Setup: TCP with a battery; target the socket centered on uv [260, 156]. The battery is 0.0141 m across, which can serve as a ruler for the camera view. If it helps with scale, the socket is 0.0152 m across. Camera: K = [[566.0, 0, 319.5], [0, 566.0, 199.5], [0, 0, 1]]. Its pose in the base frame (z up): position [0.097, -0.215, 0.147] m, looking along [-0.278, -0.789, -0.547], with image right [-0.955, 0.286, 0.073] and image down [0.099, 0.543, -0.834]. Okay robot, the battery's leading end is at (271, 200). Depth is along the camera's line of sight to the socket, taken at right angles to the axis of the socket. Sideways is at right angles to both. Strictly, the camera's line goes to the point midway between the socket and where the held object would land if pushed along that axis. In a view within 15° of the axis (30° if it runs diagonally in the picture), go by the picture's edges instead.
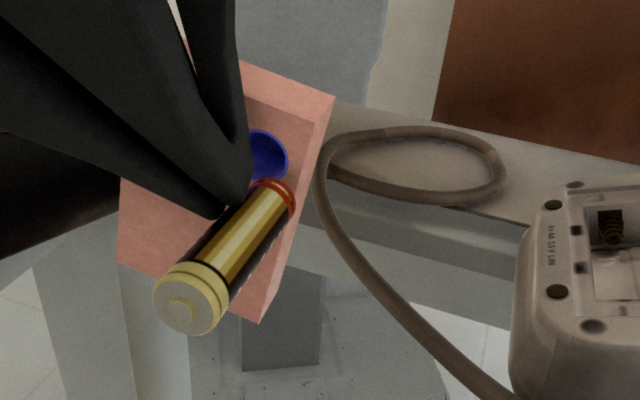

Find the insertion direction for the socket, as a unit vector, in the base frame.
[-0.56, -0.83, 0.00]
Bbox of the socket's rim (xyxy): [236, 132, 285, 180]

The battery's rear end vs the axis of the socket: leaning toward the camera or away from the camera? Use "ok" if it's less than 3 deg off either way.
Toward

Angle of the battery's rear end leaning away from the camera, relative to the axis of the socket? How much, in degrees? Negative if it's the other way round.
-5

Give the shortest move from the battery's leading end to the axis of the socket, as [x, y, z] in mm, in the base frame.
[7.3, -5.0, 4.4]
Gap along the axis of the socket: 13.2 mm
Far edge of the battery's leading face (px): (258, 216)

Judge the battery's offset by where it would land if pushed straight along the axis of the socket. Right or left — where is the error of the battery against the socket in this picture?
Right

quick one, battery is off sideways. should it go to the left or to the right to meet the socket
to the left
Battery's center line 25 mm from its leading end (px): (233, 246)
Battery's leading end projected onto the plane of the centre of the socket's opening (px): (288, 176)

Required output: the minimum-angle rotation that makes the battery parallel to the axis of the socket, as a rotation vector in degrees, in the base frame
[-4, 3, -1]
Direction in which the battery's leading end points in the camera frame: [0.28, -0.43, 0.86]

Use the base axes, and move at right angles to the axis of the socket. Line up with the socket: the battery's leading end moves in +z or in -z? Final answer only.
+z
